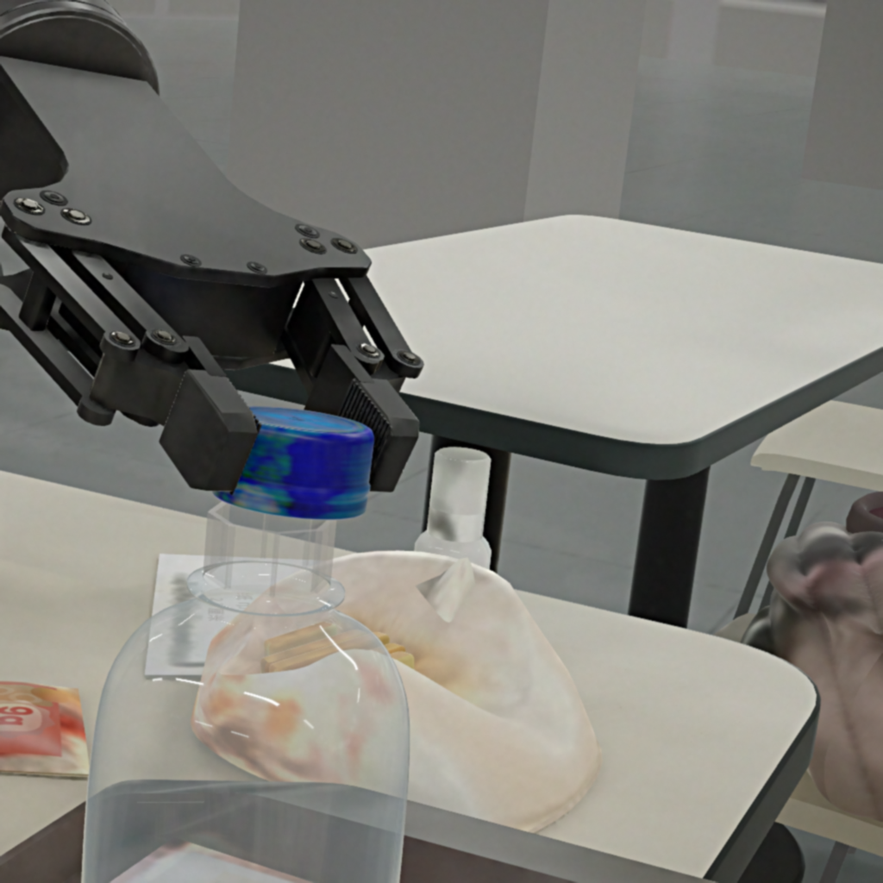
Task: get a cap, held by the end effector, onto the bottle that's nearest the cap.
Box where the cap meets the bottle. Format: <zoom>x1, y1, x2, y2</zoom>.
<zoom>160, 370, 470, 680</zoom>
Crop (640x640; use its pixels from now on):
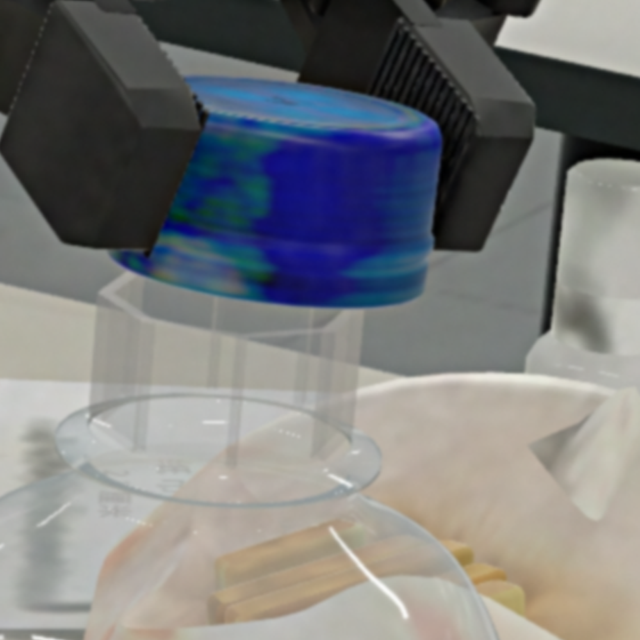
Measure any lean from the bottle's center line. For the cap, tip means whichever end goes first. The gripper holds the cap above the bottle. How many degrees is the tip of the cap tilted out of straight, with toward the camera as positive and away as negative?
+5°
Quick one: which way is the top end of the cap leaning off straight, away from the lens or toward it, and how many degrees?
Away from the lens, 5°
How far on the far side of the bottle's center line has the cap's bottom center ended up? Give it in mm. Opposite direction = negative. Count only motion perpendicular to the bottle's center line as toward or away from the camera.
-2
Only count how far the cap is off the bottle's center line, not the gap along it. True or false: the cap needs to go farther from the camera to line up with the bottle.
True
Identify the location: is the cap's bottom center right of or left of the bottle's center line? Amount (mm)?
right, 3 mm
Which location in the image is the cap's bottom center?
(265, 272)
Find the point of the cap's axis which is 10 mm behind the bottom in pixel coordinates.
(278, 173)
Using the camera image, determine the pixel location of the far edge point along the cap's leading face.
(266, 243)
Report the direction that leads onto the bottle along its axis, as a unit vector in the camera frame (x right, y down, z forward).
[-0.10, 0.97, 0.24]
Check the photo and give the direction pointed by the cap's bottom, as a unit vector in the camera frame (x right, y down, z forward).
[-0.14, 0.98, 0.15]
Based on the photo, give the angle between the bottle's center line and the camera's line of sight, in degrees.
74 deg
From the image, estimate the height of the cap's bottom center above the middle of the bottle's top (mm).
4 mm
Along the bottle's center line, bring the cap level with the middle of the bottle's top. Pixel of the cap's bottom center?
(262, 308)
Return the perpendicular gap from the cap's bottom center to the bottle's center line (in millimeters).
4 mm
